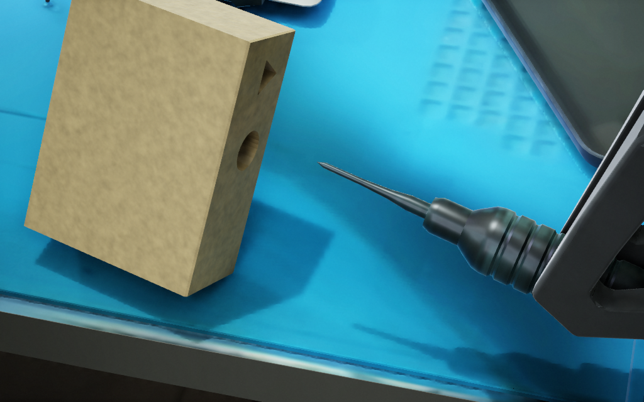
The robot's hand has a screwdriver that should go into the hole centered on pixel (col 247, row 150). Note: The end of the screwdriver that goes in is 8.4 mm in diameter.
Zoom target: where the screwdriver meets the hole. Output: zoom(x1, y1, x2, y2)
zoom(170, 0, 440, 270)
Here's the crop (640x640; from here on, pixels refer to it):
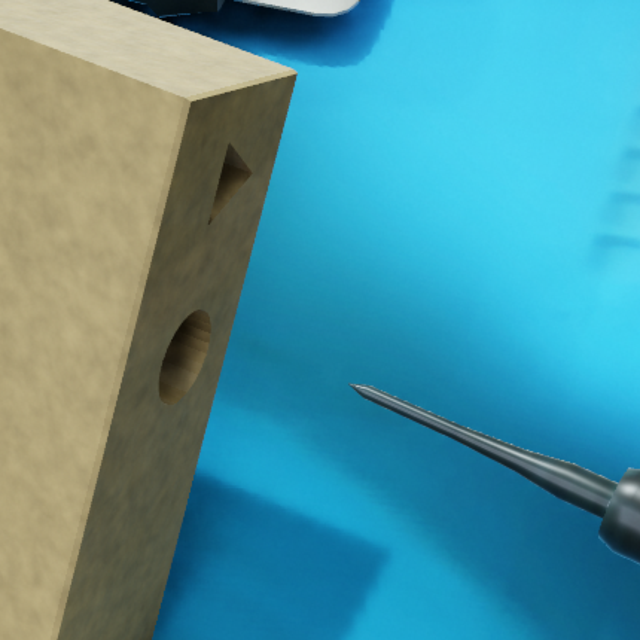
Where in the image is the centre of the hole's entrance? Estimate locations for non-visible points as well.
(184, 357)
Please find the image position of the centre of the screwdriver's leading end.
(348, 383)
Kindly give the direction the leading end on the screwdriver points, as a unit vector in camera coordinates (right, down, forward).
[-0.90, -0.41, 0.16]
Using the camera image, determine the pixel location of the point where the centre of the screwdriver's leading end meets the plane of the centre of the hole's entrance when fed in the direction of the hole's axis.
(166, 311)
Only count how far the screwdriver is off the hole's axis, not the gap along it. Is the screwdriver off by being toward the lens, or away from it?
Toward the lens, 8.7 mm.
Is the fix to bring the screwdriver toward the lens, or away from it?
Away from the lens, 8.7 mm.
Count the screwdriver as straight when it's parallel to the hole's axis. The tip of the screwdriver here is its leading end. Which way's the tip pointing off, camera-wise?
Toward the camera.
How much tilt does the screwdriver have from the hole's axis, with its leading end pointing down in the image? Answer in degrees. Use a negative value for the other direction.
-2
